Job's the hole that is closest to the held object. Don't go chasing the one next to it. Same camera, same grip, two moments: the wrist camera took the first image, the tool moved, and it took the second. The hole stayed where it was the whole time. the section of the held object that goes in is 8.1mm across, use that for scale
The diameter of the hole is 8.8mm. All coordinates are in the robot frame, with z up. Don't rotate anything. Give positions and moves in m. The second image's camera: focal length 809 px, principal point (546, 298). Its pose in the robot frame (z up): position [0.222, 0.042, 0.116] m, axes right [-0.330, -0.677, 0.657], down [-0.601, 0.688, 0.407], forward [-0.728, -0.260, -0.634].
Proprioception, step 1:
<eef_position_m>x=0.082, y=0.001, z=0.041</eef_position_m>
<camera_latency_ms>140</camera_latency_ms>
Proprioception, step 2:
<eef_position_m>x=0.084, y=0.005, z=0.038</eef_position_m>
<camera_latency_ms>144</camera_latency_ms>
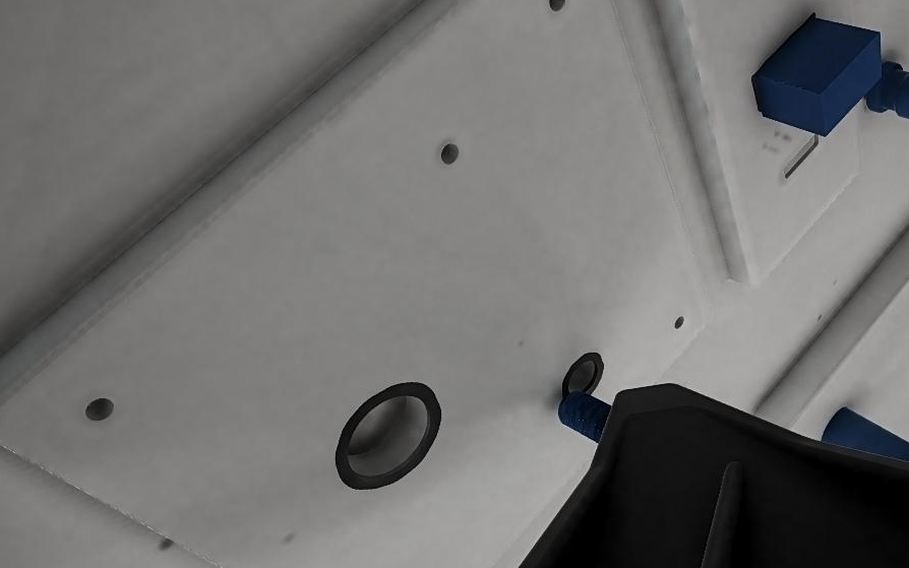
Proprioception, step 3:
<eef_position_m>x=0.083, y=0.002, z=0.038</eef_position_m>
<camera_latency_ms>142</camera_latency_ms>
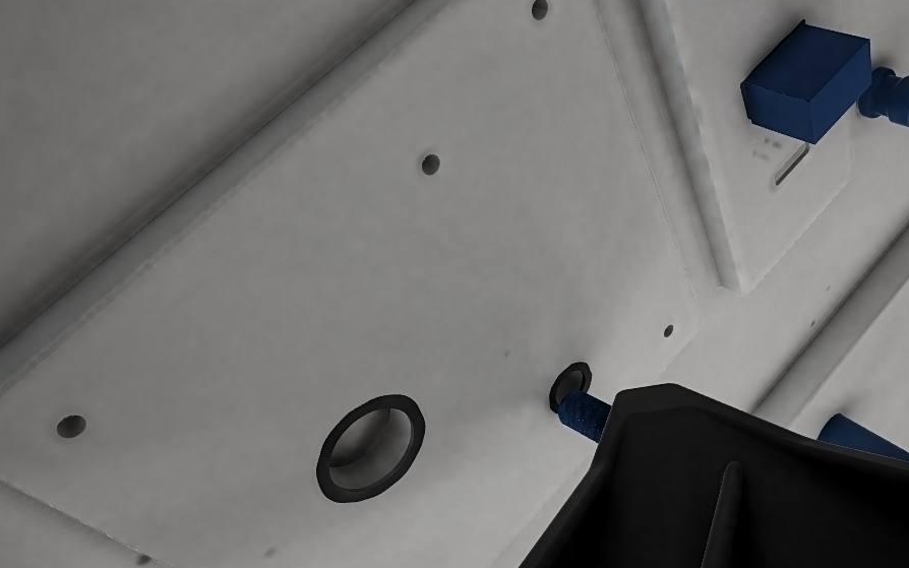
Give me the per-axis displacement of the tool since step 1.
x=0.001, y=0.001, z=-0.003

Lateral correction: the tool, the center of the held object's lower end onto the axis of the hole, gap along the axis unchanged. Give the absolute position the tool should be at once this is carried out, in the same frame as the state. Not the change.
x=0.083, y=-0.001, z=0.038
